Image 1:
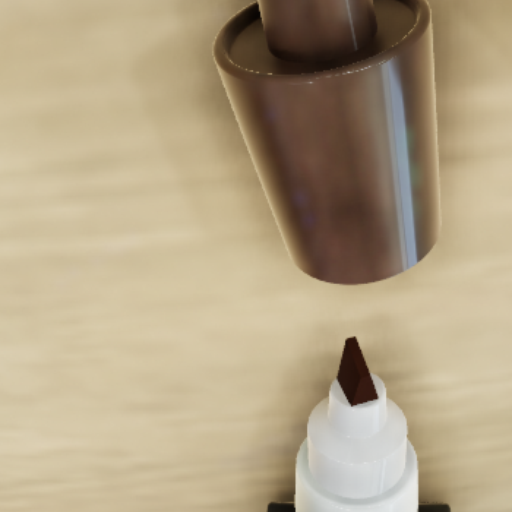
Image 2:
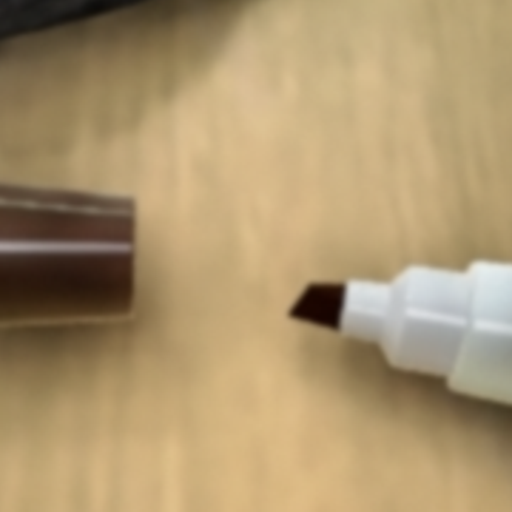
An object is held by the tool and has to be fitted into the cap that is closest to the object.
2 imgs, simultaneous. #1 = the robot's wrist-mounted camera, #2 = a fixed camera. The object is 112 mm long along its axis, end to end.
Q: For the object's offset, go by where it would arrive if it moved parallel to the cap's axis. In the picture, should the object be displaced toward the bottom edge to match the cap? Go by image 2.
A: No
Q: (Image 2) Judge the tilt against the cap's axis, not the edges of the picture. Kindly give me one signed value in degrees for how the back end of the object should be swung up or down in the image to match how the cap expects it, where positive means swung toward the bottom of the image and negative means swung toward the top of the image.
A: -8°
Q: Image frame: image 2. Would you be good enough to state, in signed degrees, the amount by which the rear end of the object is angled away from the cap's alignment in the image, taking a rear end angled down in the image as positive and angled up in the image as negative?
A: +8°
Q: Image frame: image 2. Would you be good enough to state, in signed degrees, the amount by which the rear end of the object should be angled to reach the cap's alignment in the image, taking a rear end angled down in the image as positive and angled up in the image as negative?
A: -8°
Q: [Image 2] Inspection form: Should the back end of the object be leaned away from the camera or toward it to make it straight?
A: The back end should be leaned 7° away from the camera.
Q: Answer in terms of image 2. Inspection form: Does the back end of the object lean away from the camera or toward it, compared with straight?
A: The back end leans 7° toward the camera.
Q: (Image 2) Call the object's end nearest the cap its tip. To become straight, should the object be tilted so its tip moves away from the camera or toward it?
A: It should be tilted so its tip moves toward the camera.
